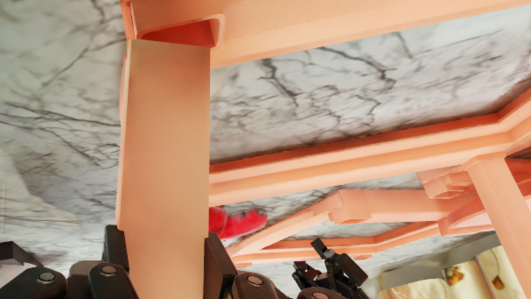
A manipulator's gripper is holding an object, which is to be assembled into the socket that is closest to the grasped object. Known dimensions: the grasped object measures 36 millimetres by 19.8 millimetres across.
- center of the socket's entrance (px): [180, 40]
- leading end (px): [166, 56]
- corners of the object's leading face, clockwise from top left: [130, 38], [211, 47], [199, 72], [125, 64]
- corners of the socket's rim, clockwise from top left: [139, 33], [221, 16], [217, 47], [143, 62]
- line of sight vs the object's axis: 55 degrees
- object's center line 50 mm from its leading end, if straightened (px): [187, 153]
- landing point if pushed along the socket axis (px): [163, 39]
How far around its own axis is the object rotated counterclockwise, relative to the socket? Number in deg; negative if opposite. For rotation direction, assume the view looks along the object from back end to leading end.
-14
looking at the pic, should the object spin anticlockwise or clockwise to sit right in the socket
anticlockwise
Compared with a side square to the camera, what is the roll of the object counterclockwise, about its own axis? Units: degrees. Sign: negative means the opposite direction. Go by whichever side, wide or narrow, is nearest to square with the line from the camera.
-10
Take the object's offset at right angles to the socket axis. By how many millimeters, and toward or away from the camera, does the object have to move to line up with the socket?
4.1 mm away from the camera.
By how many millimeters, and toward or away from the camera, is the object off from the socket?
4.1 mm toward the camera.
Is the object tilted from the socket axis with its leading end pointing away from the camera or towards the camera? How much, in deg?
towards, 3 degrees
